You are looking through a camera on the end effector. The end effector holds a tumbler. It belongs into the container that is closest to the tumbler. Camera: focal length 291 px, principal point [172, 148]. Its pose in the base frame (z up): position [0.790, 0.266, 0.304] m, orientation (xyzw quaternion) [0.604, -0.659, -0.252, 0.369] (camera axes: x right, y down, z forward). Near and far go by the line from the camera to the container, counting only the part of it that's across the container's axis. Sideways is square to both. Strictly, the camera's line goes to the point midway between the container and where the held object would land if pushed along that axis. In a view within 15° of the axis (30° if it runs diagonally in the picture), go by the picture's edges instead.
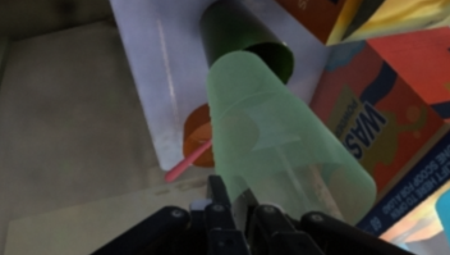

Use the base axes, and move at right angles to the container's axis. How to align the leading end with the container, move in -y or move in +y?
-y
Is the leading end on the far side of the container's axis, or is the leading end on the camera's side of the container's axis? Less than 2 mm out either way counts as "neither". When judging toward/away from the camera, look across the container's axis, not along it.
camera's side
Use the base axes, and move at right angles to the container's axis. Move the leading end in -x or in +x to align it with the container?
-x
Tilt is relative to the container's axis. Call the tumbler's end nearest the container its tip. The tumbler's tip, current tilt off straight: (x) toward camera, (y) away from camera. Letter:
y
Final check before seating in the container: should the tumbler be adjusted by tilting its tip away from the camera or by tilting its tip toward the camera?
It should be adjusted by tilting its tip 12° toward the camera.
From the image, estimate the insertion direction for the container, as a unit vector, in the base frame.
[0.00, 0.00, -1.00]
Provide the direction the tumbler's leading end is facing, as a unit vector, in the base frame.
[-0.17, -0.12, -0.98]
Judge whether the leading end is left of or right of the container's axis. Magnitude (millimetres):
left, 14.6 mm
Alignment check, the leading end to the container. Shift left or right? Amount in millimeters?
right, 14.6 mm
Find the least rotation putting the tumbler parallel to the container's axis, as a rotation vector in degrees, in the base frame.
[7, -10, 0]
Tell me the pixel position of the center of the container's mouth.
[253, 78]
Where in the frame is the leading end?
[235, 78]
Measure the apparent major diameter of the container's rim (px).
84 px
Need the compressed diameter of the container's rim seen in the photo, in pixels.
56 px
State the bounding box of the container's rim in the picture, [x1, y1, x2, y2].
[215, 42, 293, 107]
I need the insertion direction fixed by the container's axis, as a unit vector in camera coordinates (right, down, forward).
[-0.18, -0.78, 0.60]
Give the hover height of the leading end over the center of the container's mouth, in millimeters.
7.7 mm
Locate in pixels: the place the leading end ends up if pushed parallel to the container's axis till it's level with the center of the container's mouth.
[232, 73]
